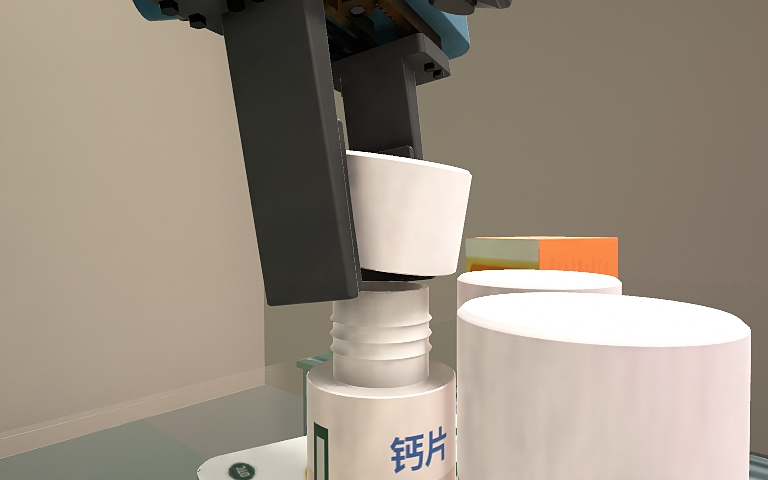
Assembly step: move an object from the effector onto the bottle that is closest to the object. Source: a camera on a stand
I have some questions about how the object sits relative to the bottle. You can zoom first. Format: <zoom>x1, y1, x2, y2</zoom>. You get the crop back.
<zoom>250, 140, 460, 350</zoom>
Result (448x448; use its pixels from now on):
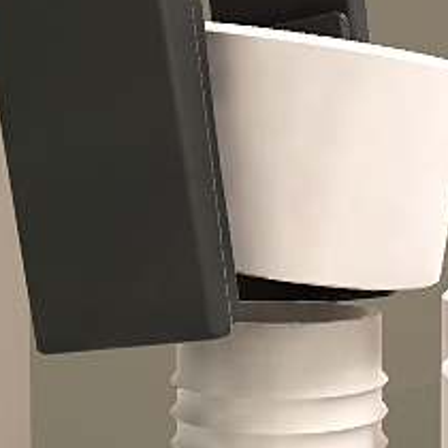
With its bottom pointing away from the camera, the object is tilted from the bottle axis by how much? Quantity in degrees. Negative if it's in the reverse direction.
+5
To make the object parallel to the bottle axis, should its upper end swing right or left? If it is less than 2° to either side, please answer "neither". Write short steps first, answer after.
Bottom at (281, 254)
20 mm back along its center line: (305, 98)
If it were straight, that would be at (280, 97)
The difference has a component of 24.3 px right
At about 7.91 px/mm, that's 24.3 / 7.91 = 3.1 mm
Its upper end leans asin(3.1 / 20) = 9° that way, so its bottom points left
Final answer: left
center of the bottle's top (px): (278, 311)
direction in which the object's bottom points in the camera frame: [-0.15, 0.98, 0.10]
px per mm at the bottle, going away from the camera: 0.9
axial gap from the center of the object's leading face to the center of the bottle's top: 7.2 mm
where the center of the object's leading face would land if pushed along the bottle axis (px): (281, 311)
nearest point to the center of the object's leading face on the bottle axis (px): (278, 254)
